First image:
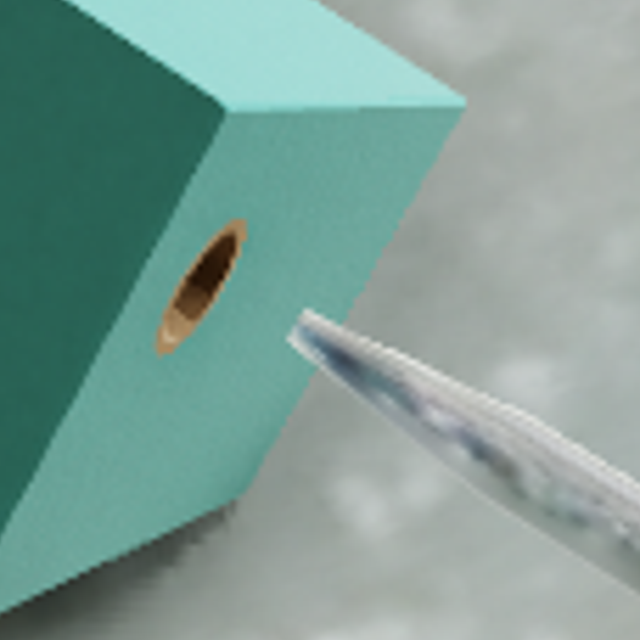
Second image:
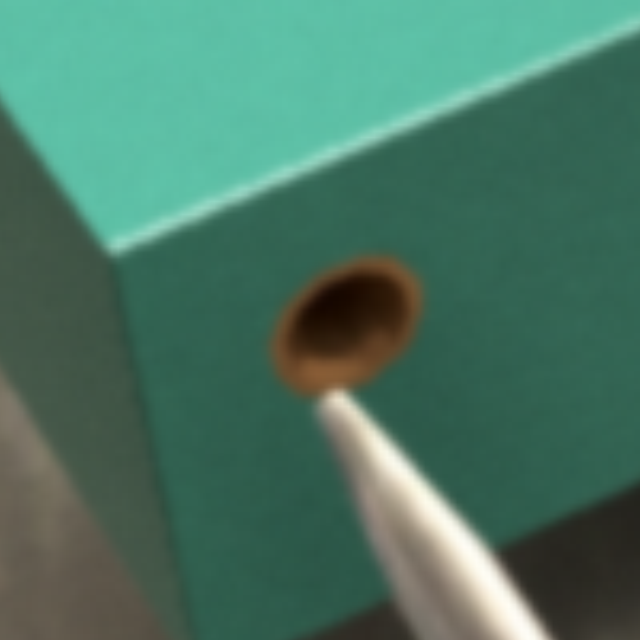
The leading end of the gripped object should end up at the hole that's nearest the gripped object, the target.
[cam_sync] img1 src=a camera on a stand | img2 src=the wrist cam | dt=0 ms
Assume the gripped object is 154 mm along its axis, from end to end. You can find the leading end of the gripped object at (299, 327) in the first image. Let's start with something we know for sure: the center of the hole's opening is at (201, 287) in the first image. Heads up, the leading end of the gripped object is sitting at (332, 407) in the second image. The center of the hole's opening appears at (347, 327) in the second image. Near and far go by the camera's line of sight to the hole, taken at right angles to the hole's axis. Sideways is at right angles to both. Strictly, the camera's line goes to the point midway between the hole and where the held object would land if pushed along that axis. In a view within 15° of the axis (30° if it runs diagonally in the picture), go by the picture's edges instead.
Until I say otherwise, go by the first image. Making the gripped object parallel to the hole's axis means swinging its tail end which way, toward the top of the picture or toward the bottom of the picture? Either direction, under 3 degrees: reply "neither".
neither

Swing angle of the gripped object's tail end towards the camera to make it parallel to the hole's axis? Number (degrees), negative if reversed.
-4.0

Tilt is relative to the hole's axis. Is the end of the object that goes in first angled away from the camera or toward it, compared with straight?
away

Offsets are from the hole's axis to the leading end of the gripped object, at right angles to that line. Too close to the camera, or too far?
Too close.

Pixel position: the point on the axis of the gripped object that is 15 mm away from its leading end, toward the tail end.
(523, 468)

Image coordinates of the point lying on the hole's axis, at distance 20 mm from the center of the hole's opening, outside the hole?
(488, 477)

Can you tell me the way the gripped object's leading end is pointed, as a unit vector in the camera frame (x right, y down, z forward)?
[-0.83, -0.54, 0.11]

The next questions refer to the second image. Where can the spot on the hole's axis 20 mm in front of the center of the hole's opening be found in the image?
(531, 563)

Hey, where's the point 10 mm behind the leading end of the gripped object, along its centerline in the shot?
(411, 528)

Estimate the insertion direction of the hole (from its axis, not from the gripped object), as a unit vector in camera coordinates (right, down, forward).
[-0.42, -0.53, 0.74]

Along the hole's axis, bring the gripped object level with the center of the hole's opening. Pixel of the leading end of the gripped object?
(272, 327)

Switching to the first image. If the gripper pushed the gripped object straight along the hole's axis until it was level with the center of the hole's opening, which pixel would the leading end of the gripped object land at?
(194, 258)
